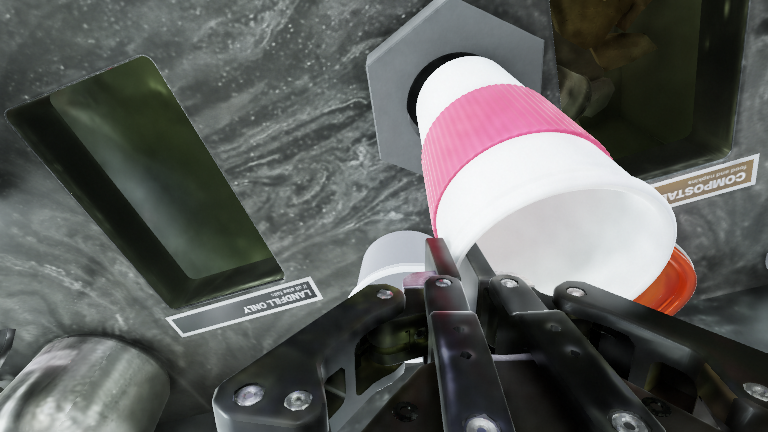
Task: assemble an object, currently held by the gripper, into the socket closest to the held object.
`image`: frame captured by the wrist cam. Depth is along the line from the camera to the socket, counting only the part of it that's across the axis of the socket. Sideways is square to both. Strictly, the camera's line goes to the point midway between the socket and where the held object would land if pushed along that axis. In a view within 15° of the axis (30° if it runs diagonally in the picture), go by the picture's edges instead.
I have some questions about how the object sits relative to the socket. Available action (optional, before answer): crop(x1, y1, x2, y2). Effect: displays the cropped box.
crop(280, 0, 680, 400)
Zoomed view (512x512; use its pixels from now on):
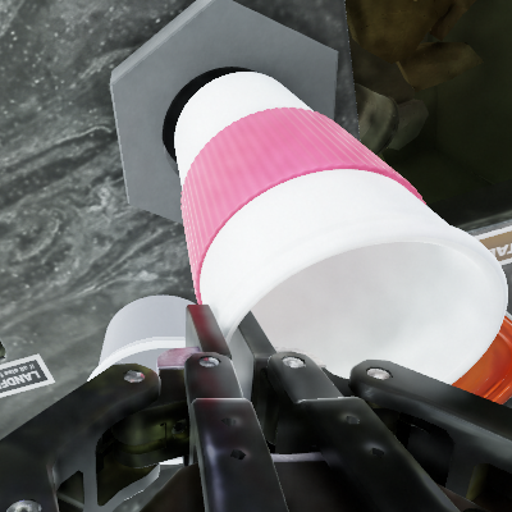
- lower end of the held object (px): (234, 133)
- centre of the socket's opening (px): (225, 133)
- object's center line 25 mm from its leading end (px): (246, 154)
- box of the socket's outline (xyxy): [162, 67, 289, 192]
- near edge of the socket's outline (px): (193, 78)
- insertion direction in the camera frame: [-0.01, -0.53, 0.85]
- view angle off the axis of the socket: 19°
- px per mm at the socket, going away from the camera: 1.7
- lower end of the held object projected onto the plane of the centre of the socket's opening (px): (232, 128)
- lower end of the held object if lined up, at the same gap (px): (227, 138)
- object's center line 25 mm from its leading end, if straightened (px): (243, 147)

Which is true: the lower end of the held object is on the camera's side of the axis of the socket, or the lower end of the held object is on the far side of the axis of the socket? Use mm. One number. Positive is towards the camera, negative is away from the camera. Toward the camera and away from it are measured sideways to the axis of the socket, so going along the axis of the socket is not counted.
0.3

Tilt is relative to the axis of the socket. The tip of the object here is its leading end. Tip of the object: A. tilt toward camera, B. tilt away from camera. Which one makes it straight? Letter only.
B

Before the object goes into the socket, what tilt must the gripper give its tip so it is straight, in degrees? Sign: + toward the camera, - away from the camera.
-9°

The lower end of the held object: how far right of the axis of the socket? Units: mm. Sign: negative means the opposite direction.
4.5

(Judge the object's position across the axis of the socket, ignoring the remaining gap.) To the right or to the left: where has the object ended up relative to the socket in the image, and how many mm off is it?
To the right, 4.5 mm
